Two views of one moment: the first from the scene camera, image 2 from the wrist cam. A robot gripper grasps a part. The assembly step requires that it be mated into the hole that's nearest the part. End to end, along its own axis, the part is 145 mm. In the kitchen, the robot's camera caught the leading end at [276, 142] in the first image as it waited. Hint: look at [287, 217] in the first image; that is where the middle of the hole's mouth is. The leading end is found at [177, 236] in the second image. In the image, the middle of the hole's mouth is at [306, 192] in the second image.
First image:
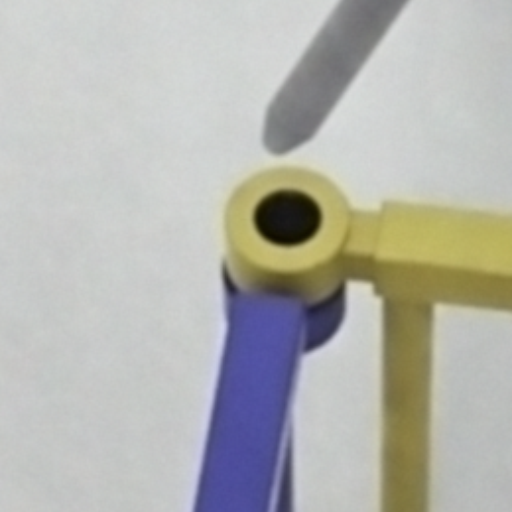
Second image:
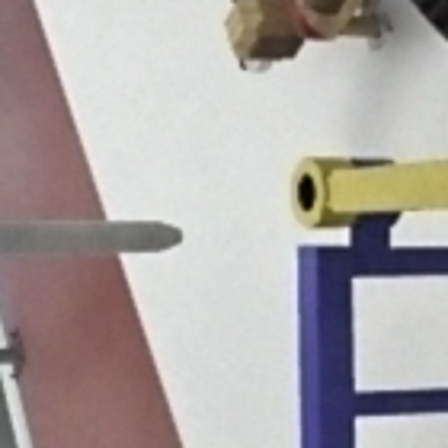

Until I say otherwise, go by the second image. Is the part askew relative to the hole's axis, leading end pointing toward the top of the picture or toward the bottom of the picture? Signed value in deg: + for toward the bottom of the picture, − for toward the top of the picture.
0

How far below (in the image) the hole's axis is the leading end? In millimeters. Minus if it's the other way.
8.2

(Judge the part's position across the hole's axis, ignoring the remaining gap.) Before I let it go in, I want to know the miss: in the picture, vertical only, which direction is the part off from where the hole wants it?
Down

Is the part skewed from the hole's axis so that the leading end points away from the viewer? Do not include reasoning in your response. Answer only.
Yes

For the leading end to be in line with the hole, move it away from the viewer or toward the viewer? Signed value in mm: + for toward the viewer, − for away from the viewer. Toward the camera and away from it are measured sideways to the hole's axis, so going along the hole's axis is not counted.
-0.3

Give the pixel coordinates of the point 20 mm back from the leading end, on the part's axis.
[95, 237]

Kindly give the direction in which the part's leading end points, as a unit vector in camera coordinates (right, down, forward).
[0.80, 0.03, 0.60]

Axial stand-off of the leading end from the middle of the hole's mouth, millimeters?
27.2 mm

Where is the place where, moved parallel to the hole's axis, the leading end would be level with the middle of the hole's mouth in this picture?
[307, 235]

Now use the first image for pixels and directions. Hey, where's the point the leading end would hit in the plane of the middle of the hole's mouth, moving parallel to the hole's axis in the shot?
[278, 280]

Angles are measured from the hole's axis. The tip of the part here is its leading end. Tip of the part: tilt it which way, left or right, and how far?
20° to the right

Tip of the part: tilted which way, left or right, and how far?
20° to the left

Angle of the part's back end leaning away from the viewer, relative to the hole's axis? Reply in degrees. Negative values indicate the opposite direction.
-3
